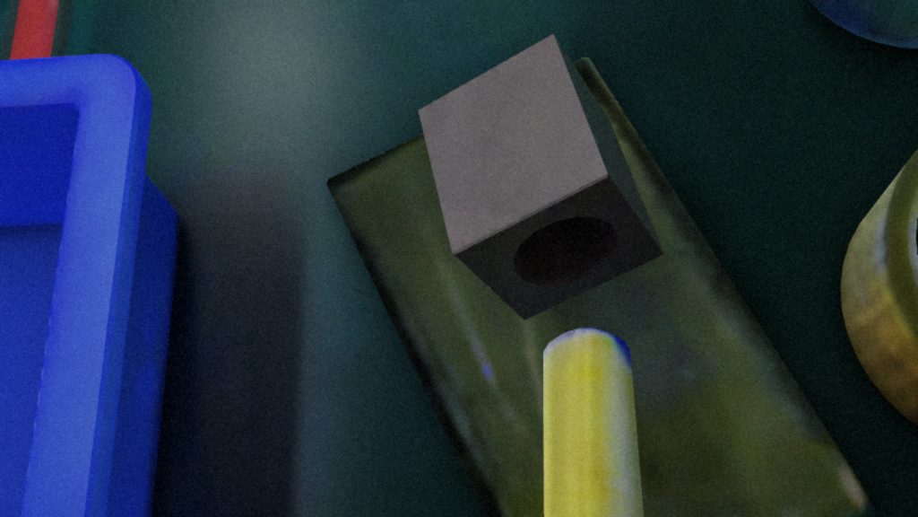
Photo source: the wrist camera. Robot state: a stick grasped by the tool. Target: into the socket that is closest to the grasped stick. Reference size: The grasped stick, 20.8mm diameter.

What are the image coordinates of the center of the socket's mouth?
(566, 253)
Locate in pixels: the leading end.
(586, 346)
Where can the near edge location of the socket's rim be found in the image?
(556, 221)
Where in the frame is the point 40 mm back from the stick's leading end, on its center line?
(592, 494)
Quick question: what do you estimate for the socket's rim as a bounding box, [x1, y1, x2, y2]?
[513, 217, 619, 285]
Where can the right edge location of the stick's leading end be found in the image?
(623, 341)
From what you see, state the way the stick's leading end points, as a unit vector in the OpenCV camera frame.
[0.06, -0.74, 0.67]
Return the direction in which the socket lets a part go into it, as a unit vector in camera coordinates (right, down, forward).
[-0.19, -0.78, 0.60]
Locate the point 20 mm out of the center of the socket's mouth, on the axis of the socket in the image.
(588, 320)
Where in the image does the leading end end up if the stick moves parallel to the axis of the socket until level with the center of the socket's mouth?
(566, 286)
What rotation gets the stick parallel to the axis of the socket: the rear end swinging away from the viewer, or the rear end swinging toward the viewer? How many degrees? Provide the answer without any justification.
Away, 9°
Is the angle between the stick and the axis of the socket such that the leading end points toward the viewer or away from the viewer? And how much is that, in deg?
Away, 9°
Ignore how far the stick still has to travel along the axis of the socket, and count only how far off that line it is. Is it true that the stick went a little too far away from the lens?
Yes
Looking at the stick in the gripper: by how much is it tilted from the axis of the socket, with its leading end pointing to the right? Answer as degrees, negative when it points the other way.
+12
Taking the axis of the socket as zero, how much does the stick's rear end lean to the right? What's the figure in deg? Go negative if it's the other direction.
-12
